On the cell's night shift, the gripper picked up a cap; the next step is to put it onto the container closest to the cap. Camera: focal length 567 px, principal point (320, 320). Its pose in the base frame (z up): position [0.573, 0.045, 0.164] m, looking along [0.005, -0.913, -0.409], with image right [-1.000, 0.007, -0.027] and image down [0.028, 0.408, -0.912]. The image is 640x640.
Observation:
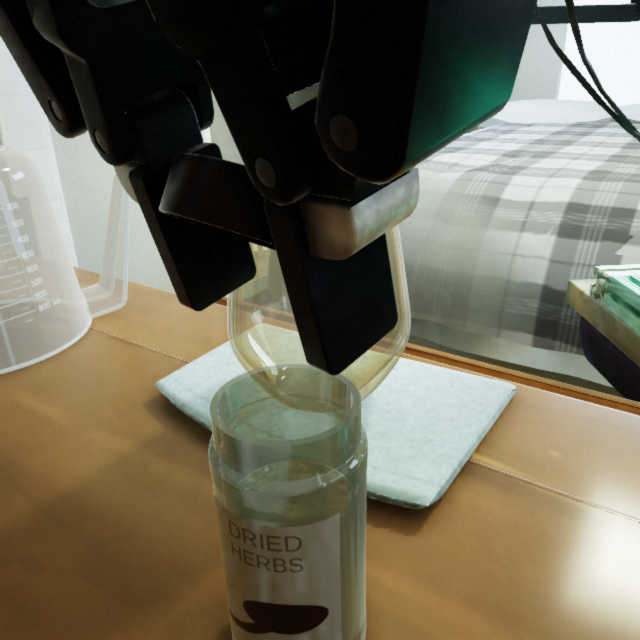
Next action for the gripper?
Tilt the cap's top 20.8 degrees left and 17.9 degrees to the near side, pivoting on its bottom. Shift the cap 4 mm right and 3 mm to the far side. Then push it straight on.
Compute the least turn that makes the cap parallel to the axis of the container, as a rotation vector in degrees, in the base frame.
[-19, 19, 0]
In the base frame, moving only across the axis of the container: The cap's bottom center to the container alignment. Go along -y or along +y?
-y
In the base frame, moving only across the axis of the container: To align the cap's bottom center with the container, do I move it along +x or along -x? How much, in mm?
-x, 4 mm
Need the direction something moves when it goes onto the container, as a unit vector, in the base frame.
[0.00, 0.00, -1.00]
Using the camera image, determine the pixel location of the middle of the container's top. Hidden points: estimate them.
(285, 400)
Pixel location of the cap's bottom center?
(259, 242)
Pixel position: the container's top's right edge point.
(360, 394)
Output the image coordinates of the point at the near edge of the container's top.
(290, 446)
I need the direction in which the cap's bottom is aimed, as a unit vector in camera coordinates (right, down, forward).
[-0.30, 0.95, 0.07]
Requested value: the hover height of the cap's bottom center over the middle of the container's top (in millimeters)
43 mm
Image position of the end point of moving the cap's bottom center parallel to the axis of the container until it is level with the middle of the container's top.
(271, 408)
